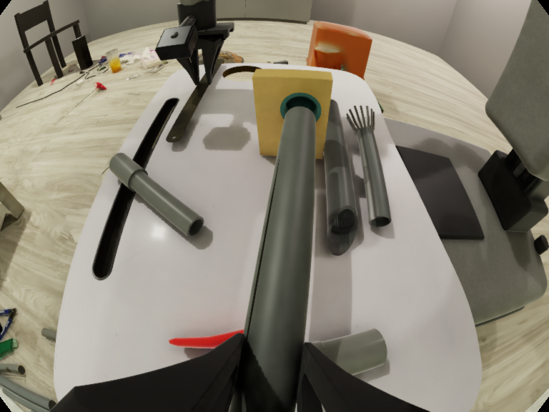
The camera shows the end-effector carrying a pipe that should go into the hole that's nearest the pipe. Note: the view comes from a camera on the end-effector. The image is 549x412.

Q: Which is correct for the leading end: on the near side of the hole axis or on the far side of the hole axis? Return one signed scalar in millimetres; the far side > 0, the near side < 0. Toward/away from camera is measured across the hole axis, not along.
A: -2
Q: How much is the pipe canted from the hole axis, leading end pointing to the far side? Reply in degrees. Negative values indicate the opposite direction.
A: 1
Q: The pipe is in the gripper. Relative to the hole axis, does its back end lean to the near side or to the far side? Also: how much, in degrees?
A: near side, 1°
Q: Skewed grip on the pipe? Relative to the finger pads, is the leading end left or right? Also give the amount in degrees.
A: 0°
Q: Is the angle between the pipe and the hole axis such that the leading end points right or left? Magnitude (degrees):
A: right, 1°
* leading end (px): x=300, y=119
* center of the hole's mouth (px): x=300, y=110
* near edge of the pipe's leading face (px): x=301, y=106
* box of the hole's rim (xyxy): [284, 96, 317, 124]
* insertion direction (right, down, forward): [0.12, -0.81, 0.58]
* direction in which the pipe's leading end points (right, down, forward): [0.13, -0.79, 0.59]
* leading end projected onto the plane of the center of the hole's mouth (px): x=300, y=109
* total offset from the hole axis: 2 mm
